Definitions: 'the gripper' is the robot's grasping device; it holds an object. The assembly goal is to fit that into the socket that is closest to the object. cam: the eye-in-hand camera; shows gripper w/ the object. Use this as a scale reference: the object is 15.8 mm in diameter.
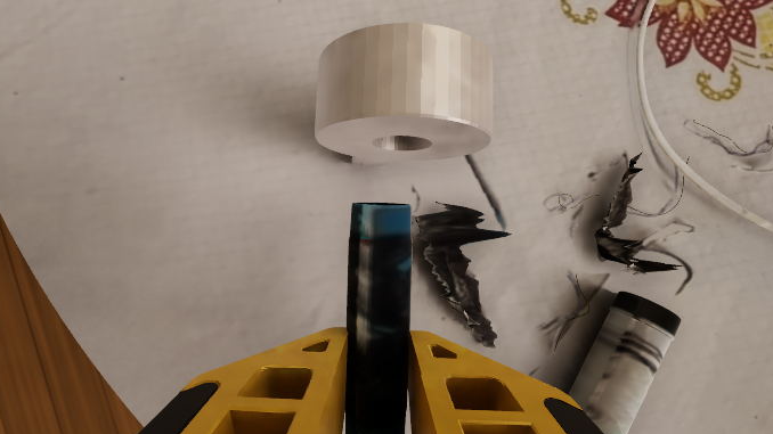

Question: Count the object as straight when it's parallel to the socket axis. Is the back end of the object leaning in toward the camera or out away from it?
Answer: away
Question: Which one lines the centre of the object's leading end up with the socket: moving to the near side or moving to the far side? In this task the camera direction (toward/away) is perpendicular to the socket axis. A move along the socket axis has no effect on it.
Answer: Far side
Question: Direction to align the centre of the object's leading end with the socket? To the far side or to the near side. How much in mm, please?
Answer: 11 mm to the far side
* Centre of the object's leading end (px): (381, 203)
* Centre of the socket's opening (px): (401, 143)
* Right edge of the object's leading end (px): (411, 204)
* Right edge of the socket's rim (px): (432, 144)
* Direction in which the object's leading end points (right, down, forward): [0.03, -1.00, -0.01]
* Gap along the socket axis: 18 mm
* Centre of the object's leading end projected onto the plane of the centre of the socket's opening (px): (384, 133)
